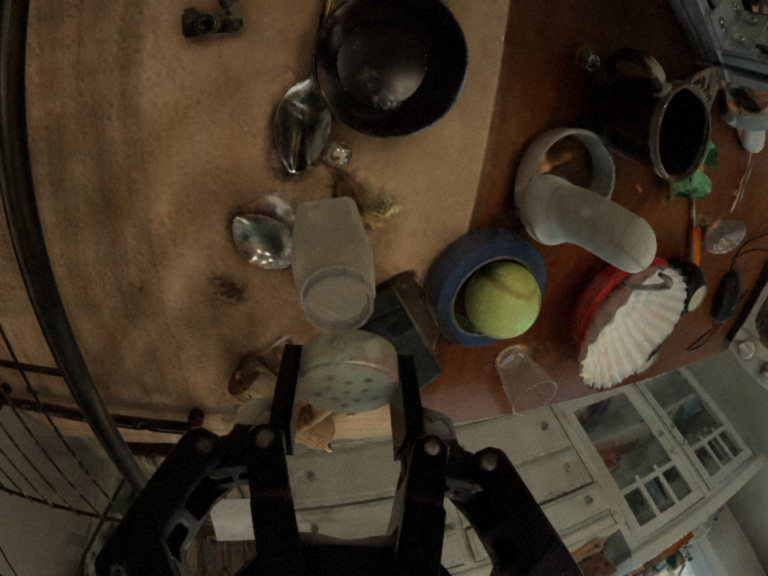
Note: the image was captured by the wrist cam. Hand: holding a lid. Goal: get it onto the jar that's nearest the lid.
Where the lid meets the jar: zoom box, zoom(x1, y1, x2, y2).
zoom(230, 230, 440, 440)
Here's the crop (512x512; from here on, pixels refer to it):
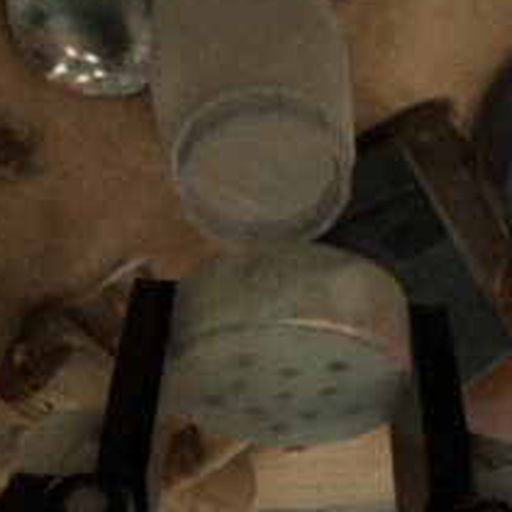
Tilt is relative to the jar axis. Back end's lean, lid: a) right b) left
b
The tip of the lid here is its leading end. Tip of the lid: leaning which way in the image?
Right
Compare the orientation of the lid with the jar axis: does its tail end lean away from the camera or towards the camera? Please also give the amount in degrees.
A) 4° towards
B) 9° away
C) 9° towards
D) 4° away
B
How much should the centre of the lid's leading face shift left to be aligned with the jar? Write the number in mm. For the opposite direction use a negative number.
0
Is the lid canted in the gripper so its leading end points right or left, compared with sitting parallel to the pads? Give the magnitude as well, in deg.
left, 1°
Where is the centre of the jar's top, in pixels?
(265, 188)
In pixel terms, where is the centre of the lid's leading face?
(286, 313)
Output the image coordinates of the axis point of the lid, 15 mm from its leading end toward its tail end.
(284, 389)
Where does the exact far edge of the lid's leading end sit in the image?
(299, 377)
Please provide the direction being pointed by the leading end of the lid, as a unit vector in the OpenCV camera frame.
[-0.05, -0.68, 0.73]
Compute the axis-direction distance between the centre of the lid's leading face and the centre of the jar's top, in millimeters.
37 mm
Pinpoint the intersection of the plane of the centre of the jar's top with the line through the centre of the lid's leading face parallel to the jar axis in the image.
(266, 187)
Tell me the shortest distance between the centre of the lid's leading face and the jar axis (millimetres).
0 mm
